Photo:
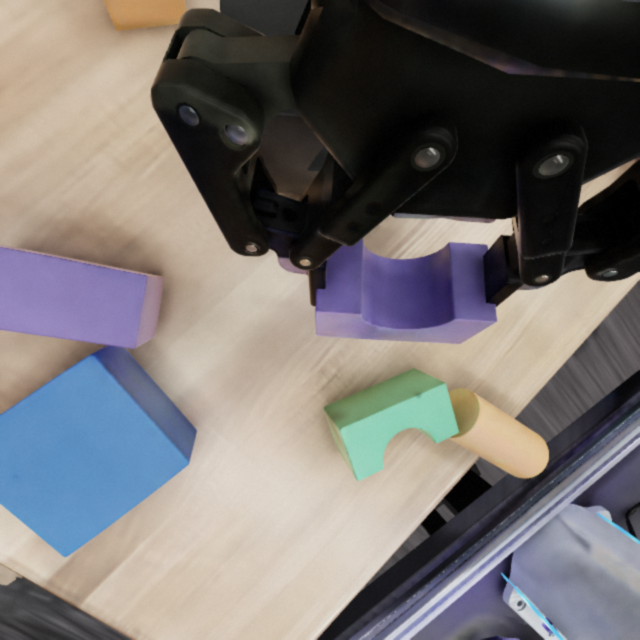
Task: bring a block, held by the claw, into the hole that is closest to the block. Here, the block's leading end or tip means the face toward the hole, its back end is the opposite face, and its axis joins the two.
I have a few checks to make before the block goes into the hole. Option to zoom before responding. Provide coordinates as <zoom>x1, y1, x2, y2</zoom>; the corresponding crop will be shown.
<zoom>210, 40, 560, 390</zoom>
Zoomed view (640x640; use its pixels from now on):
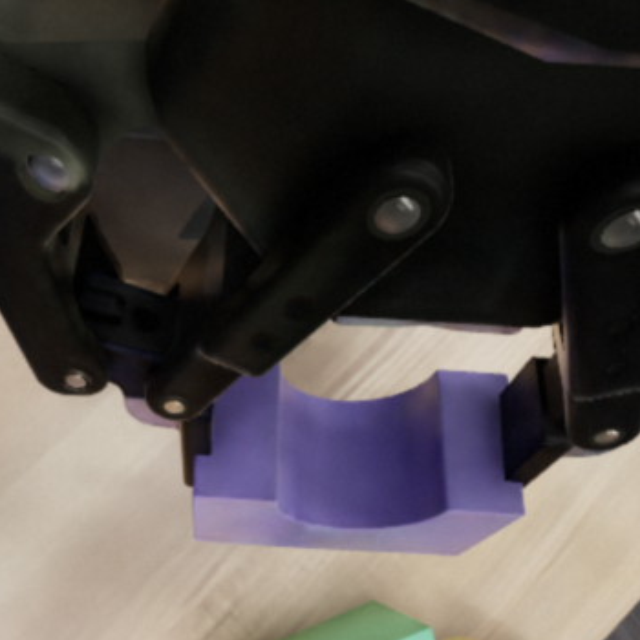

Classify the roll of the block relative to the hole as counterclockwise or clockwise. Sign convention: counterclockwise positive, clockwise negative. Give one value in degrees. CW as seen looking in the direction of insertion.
15

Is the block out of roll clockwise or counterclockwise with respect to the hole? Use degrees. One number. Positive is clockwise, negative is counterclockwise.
-15

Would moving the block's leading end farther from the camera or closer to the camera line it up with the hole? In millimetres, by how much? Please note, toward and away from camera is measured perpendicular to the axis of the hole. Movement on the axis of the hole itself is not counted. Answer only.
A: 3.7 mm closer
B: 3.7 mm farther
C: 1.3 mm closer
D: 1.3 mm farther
A

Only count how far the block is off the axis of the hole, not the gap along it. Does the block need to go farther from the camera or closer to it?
Closer to the camera, by 3.7 mm.

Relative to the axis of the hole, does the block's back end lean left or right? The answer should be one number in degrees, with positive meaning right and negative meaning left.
0

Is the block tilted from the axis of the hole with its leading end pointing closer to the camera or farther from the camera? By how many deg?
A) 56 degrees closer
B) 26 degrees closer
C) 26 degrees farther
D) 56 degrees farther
C

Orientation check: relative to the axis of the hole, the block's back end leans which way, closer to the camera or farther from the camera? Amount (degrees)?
26 degrees closer

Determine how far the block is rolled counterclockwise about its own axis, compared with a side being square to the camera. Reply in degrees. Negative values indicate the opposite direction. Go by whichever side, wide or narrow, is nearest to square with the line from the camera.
-12

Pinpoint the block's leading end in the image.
(336, 402)

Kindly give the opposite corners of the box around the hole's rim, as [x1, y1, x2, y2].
[176, 177, 521, 250]

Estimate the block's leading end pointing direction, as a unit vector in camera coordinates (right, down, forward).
[0.07, -0.95, 0.31]

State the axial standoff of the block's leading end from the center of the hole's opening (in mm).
46.2

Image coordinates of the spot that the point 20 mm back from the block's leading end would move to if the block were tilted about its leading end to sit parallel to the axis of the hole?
(337, 474)

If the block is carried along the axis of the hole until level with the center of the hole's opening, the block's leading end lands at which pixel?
(336, 225)
